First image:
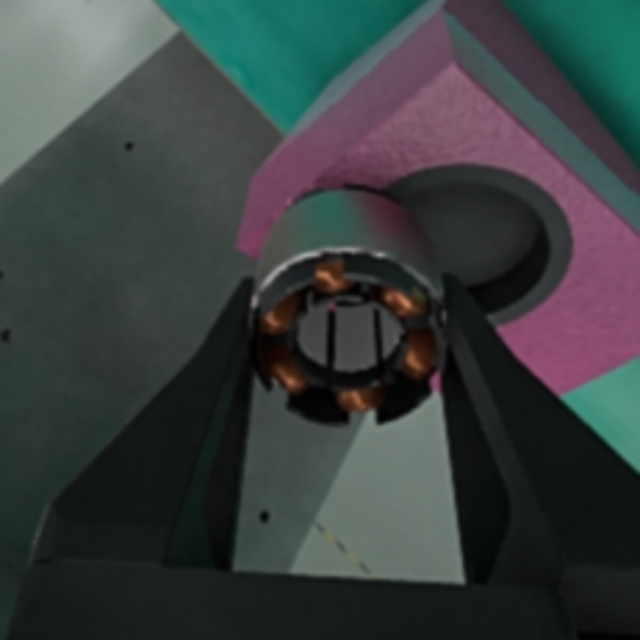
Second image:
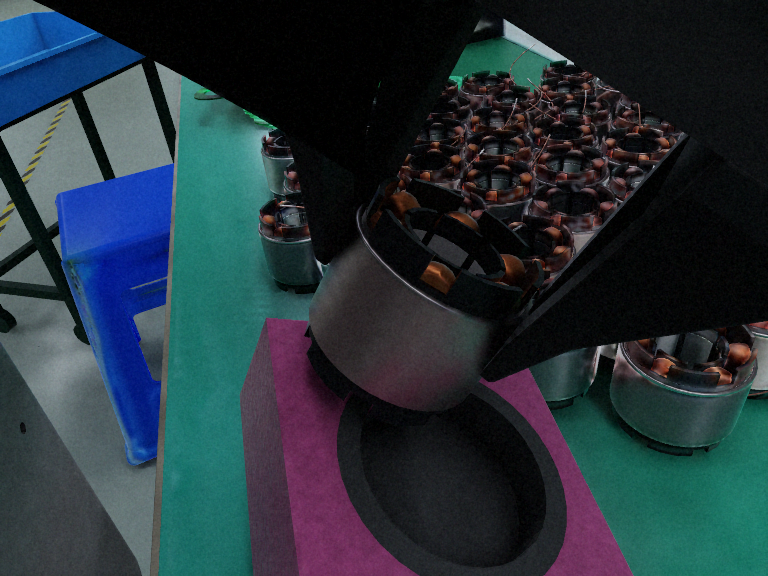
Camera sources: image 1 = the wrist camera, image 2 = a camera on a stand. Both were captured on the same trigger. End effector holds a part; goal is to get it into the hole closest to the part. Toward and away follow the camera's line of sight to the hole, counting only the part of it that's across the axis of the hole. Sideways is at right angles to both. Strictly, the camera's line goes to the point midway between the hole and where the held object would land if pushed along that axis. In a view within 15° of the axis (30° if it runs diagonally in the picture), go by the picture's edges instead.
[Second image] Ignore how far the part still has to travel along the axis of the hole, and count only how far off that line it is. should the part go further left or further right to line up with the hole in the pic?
further right
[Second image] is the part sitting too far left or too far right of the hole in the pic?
too far left
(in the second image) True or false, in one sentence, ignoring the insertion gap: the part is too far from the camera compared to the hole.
True, it is too far from the camera.
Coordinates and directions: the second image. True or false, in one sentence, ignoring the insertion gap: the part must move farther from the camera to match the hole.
False, it must not move farther from the camera.
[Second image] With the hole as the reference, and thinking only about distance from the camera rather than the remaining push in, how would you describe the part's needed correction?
Closer to the camera
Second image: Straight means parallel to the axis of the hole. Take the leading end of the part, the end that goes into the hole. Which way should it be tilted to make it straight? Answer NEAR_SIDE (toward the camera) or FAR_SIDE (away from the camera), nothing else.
FAR_SIDE
